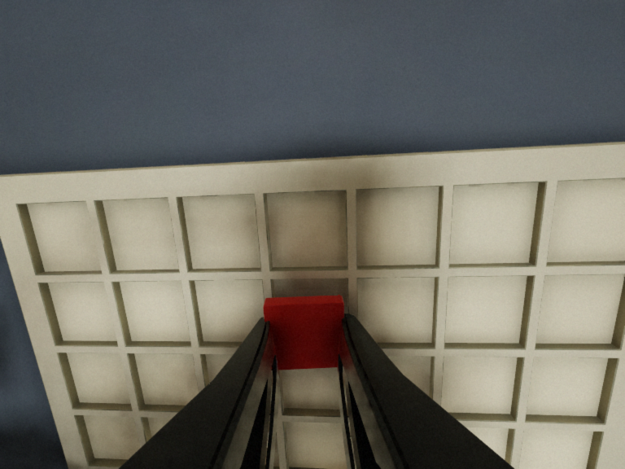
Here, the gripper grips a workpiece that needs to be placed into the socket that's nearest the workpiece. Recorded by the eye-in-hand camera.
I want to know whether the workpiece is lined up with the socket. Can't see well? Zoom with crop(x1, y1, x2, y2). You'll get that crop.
crop(250, 250, 390, 390)
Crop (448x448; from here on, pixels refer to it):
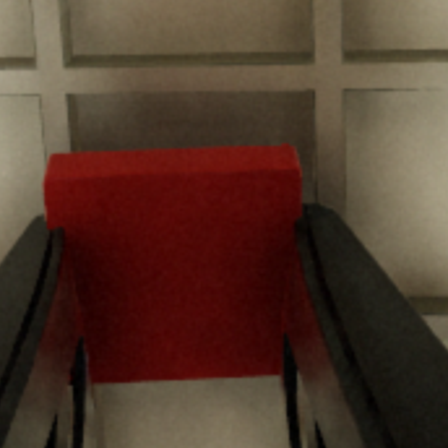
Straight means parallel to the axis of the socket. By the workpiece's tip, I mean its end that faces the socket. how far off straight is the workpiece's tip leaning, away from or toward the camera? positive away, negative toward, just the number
-4°
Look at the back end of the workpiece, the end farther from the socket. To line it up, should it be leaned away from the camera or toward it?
Toward it
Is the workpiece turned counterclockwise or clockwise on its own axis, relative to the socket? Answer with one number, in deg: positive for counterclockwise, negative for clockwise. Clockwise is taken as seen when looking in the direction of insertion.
-2
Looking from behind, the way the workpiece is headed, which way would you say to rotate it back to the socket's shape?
Counterclockwise.
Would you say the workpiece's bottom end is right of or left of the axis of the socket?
Left
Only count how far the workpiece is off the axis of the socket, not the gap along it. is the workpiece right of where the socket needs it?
no
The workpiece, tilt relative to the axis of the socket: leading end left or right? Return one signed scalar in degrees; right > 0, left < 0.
-8
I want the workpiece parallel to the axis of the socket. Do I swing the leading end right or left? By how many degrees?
8° right
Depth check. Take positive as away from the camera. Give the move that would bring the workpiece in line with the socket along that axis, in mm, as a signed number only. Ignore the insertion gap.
-2.8
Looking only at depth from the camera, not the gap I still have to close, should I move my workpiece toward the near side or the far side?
Toward the near side.
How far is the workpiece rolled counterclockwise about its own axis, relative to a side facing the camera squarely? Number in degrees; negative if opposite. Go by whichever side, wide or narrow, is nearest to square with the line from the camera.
1
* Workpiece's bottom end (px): [175, 251]
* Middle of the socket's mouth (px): [195, 206]
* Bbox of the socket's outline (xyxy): [67, 91, 318, 313]
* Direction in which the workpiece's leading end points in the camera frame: [-0.04, -0.32, 0.95]
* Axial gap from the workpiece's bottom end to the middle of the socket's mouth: 5.2 mm
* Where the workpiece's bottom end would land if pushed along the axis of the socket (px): [180, 226]
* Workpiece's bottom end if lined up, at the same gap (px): [190, 230]
